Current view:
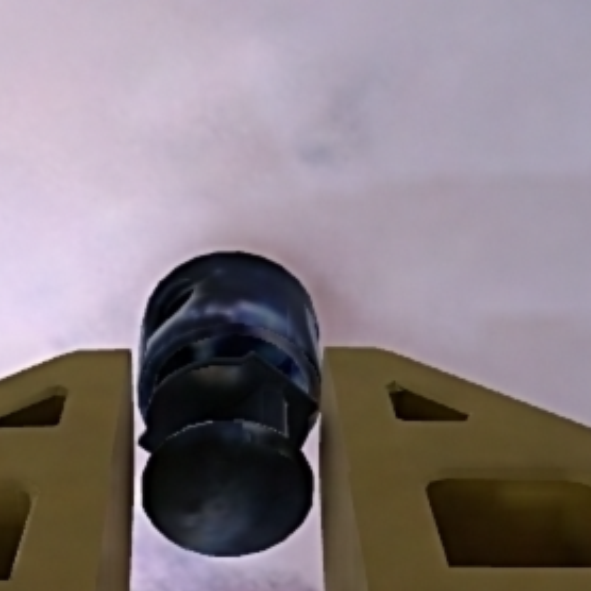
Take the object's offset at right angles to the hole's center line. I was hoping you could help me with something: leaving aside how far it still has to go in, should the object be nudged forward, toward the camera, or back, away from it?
back
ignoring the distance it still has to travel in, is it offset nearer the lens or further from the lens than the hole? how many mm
nearer the lens, 3.1 mm
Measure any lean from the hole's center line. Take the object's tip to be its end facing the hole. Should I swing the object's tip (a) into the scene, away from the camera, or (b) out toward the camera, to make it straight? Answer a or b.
a
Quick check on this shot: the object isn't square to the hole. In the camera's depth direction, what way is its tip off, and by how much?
Toward the camera, 5°
